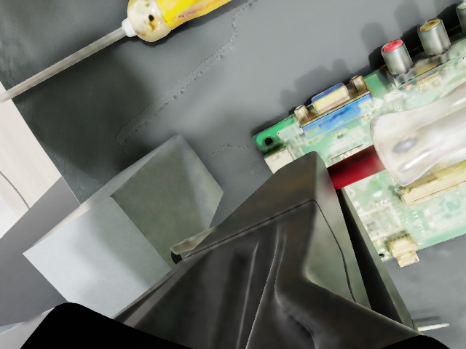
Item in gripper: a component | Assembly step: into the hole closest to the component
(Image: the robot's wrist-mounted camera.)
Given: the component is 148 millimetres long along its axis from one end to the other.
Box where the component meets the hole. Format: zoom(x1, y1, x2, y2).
zoom(110, 200, 230, 320)
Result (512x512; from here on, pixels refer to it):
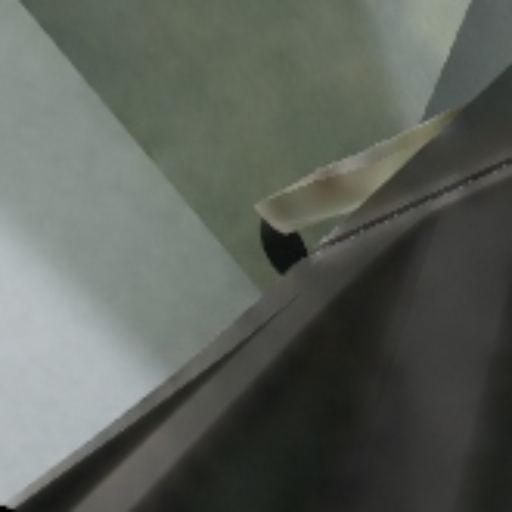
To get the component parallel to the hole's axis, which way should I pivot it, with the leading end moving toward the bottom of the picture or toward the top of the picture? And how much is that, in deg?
Down, 3 degrees
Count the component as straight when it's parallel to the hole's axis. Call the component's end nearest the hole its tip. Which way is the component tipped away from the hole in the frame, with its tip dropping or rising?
rising
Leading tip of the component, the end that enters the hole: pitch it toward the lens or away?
Toward the lens
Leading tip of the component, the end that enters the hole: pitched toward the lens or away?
Away
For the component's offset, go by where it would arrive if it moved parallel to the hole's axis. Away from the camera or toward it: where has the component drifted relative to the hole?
Toward it
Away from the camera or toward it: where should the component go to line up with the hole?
Away from it
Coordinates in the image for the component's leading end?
(269, 220)
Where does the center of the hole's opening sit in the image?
(285, 247)
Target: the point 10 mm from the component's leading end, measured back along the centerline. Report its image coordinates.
(367, 176)
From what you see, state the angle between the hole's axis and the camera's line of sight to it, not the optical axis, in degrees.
56 degrees
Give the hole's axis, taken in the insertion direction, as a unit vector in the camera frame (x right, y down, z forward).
[-0.81, 0.48, 0.34]
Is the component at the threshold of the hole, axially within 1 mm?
No
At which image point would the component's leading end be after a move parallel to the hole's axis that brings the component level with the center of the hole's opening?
(207, 253)
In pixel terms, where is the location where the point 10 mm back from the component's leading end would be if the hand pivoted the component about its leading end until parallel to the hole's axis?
(378, 161)
